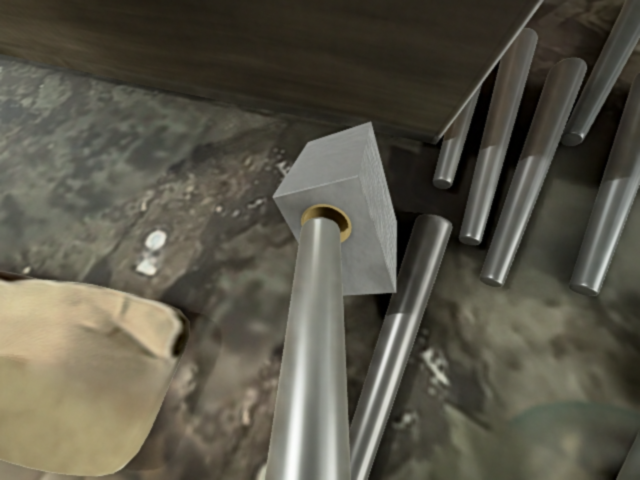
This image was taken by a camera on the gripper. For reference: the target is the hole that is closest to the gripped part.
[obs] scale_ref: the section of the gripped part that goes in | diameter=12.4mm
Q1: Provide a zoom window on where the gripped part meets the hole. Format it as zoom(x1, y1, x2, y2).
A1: zoom(170, 70, 490, 390)
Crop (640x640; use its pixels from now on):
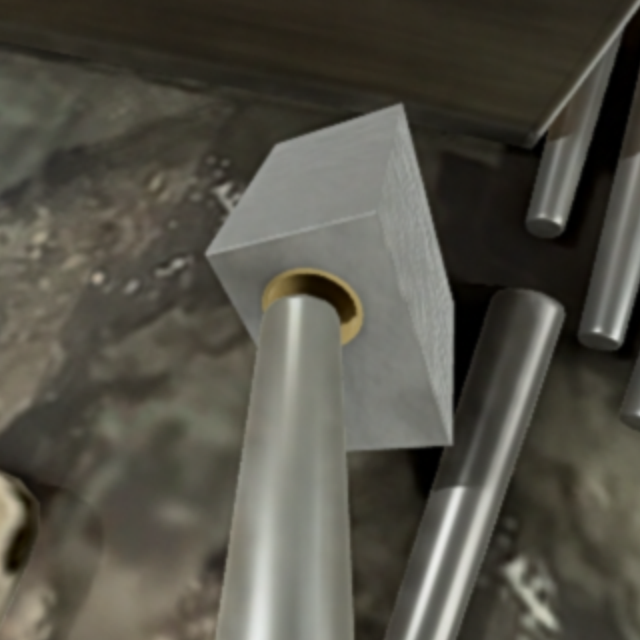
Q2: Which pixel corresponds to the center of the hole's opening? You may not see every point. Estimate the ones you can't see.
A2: [311, 311]
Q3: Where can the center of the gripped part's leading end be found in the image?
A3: [301, 317]
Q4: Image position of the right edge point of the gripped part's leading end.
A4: [339, 323]
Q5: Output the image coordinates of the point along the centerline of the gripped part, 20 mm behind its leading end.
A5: [294, 456]
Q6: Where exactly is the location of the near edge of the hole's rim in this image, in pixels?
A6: [323, 276]
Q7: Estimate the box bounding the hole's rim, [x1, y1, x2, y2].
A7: [267, 273, 357, 345]
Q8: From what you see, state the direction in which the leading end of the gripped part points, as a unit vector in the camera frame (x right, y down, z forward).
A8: [0.04, -0.80, 0.60]
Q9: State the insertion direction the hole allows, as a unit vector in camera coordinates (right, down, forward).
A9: [0.22, -0.66, 0.72]
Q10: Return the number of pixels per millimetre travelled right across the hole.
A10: 6.4
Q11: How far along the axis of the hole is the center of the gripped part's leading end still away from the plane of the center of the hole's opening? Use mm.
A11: 9.1 mm
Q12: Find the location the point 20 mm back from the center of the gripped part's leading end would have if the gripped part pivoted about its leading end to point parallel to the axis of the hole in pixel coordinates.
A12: [260, 435]
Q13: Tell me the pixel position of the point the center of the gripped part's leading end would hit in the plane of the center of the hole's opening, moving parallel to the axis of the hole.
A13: [314, 278]
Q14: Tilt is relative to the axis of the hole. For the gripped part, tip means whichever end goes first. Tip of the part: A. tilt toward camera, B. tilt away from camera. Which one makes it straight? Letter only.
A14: B
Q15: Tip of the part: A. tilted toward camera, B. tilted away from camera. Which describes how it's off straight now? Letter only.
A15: A
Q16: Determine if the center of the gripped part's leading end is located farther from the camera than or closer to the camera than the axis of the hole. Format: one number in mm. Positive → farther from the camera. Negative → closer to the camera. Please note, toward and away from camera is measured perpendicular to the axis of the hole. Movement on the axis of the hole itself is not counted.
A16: -6.3
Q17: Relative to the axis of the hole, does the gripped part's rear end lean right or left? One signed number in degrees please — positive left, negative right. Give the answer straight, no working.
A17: -12
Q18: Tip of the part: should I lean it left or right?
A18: Right.
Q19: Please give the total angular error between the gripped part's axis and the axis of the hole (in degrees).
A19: 15
